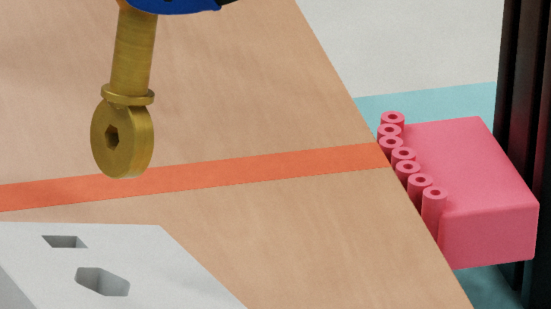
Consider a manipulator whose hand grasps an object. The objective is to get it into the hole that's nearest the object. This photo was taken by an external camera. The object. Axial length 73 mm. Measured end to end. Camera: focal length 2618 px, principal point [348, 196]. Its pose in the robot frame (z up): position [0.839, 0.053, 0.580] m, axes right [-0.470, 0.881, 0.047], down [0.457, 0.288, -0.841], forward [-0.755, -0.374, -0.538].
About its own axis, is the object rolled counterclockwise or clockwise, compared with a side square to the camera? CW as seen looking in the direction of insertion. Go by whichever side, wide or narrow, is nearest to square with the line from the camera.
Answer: counterclockwise
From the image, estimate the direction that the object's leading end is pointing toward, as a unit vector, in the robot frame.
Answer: [0.29, 0.03, -0.96]
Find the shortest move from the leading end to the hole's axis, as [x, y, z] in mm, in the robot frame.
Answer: [8.8, 5.2, 3.0]
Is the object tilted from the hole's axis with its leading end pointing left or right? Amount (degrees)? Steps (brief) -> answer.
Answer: Leading end at [116, 176]
50 mm back along its center line: [135, 33]
If it were straight, that would be at [136, 33]
The difference has a component of 0.0 px left
At about 3.03 px/mm, that's 0.0 / 3.03 = 0.0 mm
Its back end leans asin(0.0 / 50) = 0° that way
Answer: 0°
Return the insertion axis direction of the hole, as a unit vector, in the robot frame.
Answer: [0.30, 0.04, -0.95]
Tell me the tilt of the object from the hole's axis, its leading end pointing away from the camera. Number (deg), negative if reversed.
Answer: 1
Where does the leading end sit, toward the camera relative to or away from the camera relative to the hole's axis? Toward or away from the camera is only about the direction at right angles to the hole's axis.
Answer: away
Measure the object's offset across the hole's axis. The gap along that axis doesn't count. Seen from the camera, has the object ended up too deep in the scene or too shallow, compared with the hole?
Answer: Too deep
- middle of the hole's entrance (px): [102, 281]
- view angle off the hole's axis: 72°
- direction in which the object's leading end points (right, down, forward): [-0.15, 0.95, 0.28]
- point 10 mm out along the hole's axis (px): [106, 253]
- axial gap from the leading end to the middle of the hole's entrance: 34.2 mm
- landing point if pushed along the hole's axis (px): [103, 272]
